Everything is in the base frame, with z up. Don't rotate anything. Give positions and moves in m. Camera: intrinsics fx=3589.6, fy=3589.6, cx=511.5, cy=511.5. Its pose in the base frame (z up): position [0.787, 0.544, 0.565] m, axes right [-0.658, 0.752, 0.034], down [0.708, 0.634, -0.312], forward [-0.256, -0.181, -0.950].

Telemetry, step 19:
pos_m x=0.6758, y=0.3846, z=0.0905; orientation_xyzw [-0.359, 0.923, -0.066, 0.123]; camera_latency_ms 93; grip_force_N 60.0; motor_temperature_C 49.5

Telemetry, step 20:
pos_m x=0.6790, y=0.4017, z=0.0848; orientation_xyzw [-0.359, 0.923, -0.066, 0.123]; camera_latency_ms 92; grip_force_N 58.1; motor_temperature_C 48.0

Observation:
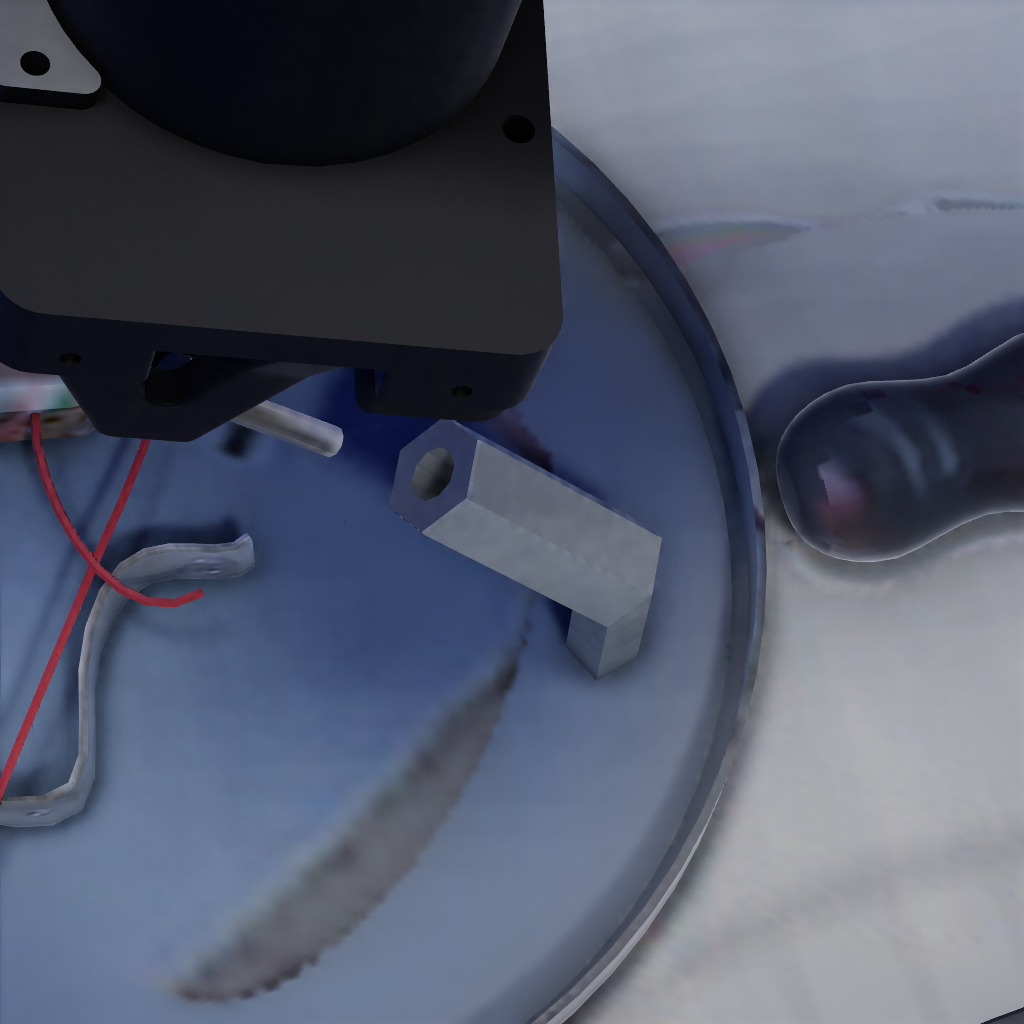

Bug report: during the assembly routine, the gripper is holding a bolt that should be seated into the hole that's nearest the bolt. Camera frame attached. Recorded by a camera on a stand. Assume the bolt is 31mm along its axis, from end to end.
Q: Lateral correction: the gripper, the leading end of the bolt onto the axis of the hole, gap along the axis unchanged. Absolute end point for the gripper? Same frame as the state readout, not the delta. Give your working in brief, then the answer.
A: Now at x=0.6790, y=0.4017, z=0.0848
Move by x=-0.0023, y=0.0063, z=0.0062
x: 0.6790 - 0.0023 = 0.6767
y: 0.4017 + 0.0063 = 0.4080
z: 0.0848 + 0.0062 = 0.0910
=> x=0.6767, y=0.4080, z=0.0910

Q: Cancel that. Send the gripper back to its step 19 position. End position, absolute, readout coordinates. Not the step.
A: x=0.6758, y=0.3846, z=0.0905

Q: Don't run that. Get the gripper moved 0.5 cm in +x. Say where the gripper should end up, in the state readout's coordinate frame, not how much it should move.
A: x=0.6840, y=0.4017, z=0.0848
